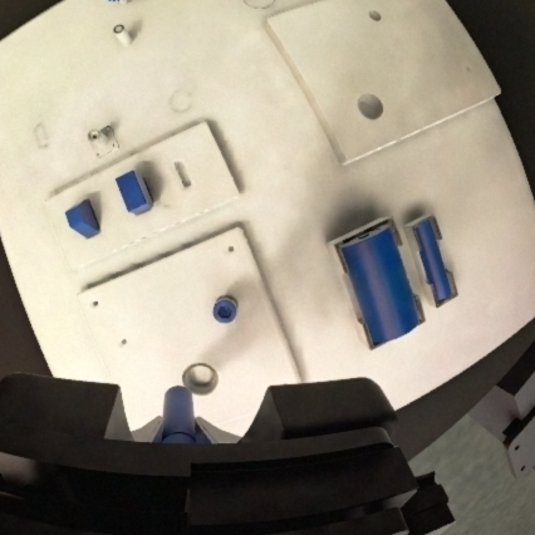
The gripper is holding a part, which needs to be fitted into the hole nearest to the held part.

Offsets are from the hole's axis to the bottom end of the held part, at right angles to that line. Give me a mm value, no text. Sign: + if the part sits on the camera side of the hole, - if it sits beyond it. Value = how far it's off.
-4.2
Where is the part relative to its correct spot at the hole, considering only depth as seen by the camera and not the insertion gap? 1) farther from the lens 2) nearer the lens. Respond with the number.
1
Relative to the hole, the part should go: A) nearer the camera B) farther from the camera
A
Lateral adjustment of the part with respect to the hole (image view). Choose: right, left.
Right
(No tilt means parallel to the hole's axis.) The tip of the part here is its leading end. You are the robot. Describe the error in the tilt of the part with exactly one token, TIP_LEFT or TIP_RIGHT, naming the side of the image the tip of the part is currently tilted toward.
TIP_LEFT
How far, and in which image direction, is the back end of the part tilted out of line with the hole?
10° to the right
